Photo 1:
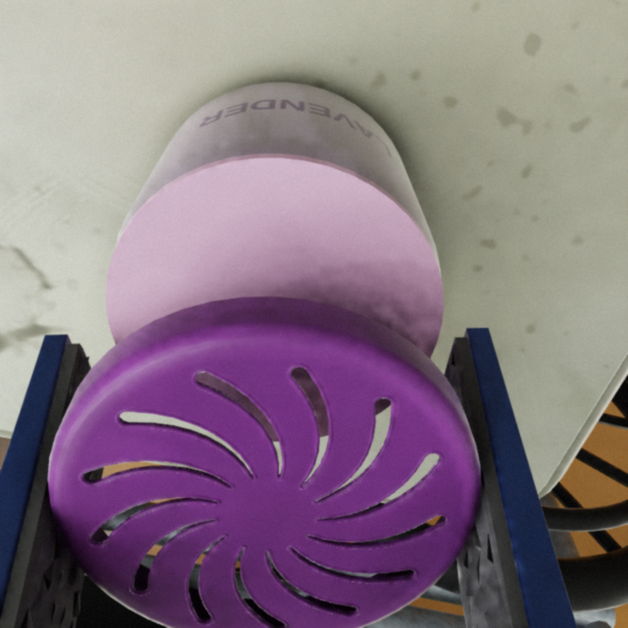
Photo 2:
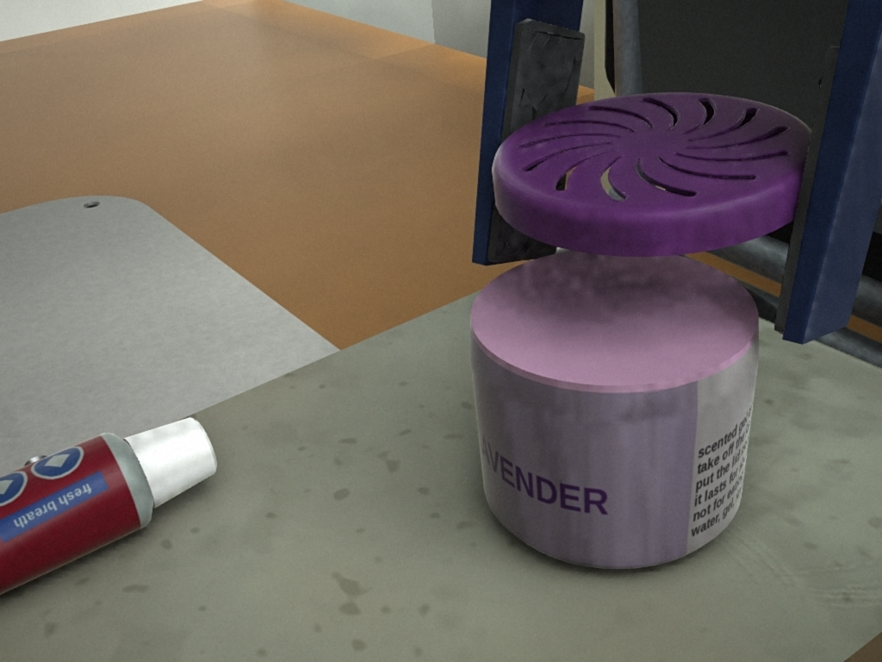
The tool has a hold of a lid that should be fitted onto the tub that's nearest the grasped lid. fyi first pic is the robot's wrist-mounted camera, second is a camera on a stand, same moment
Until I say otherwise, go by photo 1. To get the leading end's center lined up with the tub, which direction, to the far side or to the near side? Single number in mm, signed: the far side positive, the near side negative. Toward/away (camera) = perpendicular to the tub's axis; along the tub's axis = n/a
-14.1

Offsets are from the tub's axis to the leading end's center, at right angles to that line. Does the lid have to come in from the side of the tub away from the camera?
Yes

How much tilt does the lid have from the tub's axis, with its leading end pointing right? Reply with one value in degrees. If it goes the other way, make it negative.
-0.9

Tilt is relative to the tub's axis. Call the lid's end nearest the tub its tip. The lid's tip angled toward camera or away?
away

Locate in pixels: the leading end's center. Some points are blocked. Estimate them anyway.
(268, 474)

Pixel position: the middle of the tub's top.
(275, 318)

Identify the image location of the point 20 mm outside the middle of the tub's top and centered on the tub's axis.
(270, 395)

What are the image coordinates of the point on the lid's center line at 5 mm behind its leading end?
(267, 498)

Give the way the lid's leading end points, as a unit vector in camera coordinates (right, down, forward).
[-0.03, -0.50, 0.86]

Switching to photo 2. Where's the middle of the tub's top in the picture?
(611, 308)

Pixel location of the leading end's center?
(651, 182)

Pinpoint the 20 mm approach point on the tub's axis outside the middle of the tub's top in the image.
(612, 216)

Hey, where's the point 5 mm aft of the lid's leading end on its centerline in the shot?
(650, 159)

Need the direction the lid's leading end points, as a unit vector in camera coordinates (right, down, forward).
[0.12, 0.85, 0.52]

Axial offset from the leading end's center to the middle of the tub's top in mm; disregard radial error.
22.0 mm

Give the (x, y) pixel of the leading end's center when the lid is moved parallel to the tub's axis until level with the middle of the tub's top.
(648, 281)

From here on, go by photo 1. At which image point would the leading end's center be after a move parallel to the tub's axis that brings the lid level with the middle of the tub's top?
(274, 383)

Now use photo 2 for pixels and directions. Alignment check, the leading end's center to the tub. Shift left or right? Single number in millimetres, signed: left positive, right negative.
7.4

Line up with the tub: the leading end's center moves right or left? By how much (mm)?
Left, 7.4 mm
